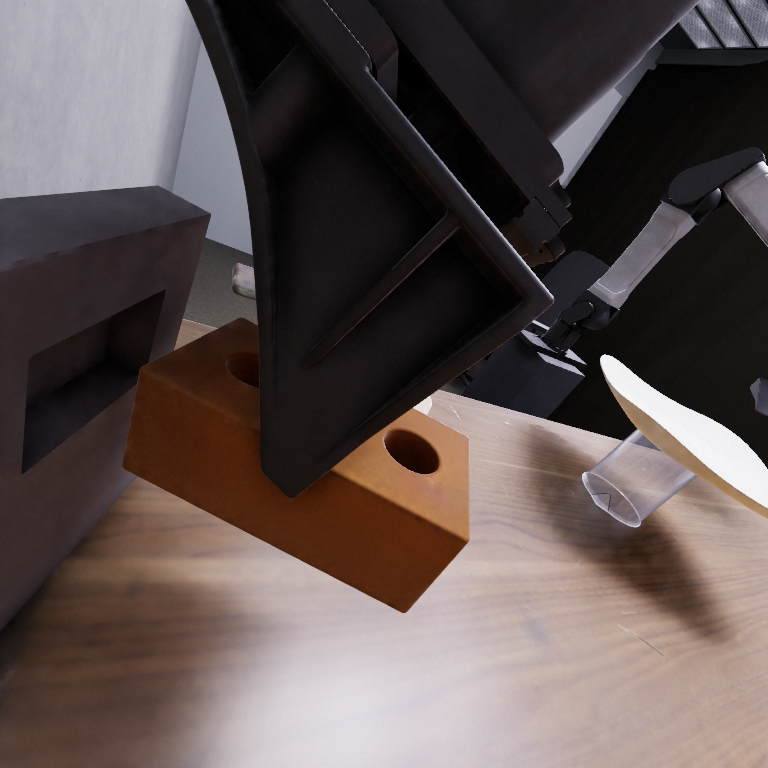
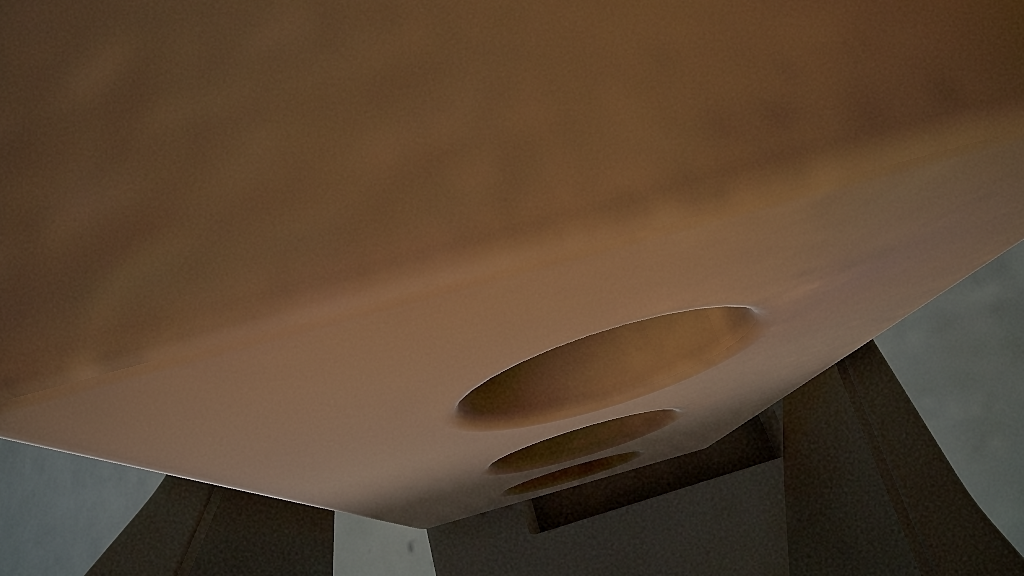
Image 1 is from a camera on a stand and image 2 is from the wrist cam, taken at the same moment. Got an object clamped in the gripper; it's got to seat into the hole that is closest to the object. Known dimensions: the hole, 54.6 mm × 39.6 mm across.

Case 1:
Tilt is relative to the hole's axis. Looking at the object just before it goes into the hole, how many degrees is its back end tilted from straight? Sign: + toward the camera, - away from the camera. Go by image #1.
+8°
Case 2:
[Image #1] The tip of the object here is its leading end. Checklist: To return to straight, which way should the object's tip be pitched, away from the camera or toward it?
The tip should be pitched 8° toward the camera.
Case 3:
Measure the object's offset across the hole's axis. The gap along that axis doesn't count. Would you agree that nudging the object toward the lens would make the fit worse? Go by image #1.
No
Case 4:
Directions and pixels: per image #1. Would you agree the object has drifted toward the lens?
No
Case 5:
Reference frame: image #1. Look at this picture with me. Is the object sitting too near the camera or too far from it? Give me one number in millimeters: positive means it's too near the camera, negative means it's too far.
-14 mm
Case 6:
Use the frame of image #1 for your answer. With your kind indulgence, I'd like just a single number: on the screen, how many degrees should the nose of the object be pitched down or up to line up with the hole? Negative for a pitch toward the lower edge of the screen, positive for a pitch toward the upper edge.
-4°
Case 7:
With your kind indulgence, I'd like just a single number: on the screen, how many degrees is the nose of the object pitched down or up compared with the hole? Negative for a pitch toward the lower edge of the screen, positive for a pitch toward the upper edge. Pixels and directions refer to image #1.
+4°
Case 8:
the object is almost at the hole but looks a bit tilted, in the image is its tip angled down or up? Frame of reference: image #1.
its tip is angled up.
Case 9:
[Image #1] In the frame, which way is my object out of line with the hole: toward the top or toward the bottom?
top
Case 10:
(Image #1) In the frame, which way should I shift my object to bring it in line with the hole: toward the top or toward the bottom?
bottom
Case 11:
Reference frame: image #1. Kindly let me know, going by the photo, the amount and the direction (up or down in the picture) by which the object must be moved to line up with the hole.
Down, 7 mm
